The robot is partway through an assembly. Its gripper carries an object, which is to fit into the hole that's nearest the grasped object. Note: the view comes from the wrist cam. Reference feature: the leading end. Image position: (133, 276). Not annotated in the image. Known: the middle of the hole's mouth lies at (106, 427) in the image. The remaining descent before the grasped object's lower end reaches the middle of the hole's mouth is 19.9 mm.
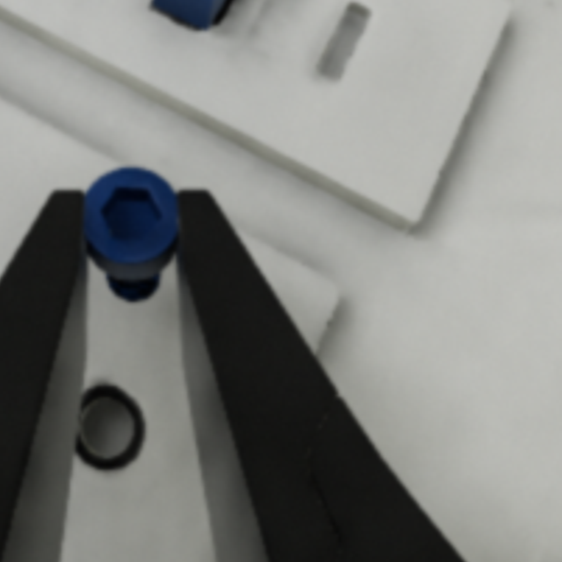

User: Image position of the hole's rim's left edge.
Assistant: (78, 427)
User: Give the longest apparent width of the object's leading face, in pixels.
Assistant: 54 px
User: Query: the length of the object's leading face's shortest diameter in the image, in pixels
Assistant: 53 px
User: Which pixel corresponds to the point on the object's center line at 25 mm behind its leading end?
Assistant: (131, 220)
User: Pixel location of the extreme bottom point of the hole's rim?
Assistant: (106, 457)
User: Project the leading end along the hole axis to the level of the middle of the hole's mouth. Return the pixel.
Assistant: (133, 292)
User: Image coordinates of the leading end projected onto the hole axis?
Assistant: (102, 429)
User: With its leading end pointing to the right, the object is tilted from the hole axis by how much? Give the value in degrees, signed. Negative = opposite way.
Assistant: +1
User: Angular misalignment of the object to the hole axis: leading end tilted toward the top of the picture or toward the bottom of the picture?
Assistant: down
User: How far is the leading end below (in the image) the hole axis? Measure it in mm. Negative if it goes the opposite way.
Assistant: -21.0
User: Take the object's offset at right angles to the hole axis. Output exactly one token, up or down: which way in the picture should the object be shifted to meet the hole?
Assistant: down
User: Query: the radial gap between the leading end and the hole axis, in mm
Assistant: 21.5 mm
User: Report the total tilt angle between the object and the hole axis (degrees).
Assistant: 8°
